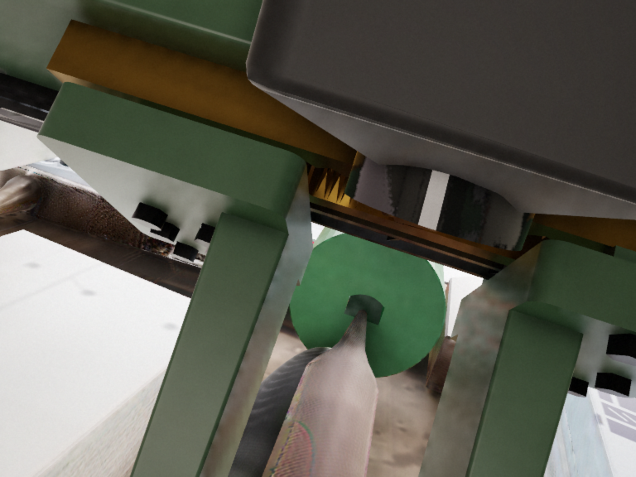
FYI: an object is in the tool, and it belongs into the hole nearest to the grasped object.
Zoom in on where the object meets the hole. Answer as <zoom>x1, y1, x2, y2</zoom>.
<zoom>320, 260, 420, 360</zoom>
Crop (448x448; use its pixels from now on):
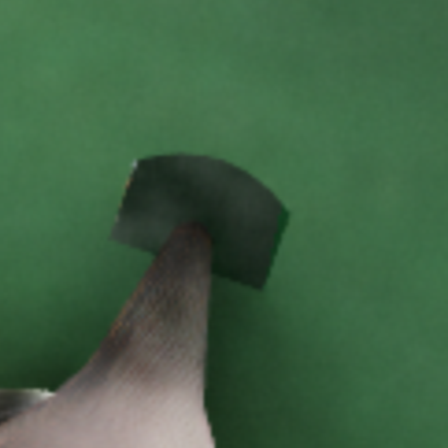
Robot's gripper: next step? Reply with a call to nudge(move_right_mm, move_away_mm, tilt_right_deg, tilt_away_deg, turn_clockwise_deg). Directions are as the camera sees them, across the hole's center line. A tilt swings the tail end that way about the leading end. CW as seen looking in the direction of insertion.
nudge(0.3, -1.6, 0, 0, 0)
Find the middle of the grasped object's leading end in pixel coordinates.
[193, 233]
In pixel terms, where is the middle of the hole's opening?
[203, 212]
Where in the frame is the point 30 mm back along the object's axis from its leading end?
[145, 389]
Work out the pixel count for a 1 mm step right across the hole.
12.0
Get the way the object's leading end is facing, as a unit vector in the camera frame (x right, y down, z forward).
[0.19, -0.27, 0.95]
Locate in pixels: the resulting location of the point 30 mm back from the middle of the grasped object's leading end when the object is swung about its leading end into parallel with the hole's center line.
[148, 391]
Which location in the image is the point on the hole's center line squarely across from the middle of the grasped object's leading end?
[202, 217]
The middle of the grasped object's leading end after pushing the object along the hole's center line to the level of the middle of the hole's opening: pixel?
[195, 228]
